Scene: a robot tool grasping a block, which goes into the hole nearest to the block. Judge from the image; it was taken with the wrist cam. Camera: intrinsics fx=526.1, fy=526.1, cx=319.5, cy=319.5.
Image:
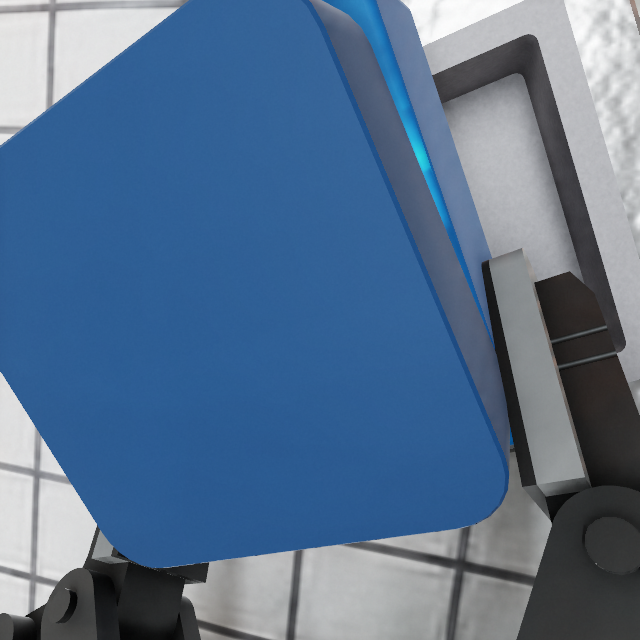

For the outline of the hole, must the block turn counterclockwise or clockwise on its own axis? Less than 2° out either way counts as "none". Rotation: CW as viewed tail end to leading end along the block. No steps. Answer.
none

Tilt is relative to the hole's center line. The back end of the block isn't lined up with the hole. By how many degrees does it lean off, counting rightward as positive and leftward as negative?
-5°

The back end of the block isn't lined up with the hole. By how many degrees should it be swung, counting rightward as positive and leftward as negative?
+5°

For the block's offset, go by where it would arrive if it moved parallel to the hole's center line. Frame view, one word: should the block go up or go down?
up

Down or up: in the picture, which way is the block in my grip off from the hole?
down

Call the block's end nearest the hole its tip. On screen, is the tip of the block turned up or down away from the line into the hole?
up

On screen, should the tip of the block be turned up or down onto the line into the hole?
down
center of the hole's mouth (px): (419, 250)
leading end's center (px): (314, 255)
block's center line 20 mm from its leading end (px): (275, 284)
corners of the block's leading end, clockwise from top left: (124, 157), (408, 1), (528, 365), (252, 424)
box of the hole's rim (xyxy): [236, 32, 632, 435]
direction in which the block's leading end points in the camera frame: [0.33, -0.36, 0.88]

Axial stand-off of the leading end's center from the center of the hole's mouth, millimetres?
Can't tell exactly from nearly end-on: about 9 to 22 mm. A side view would help.
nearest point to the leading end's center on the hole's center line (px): (414, 246)
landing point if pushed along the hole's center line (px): (331, 258)
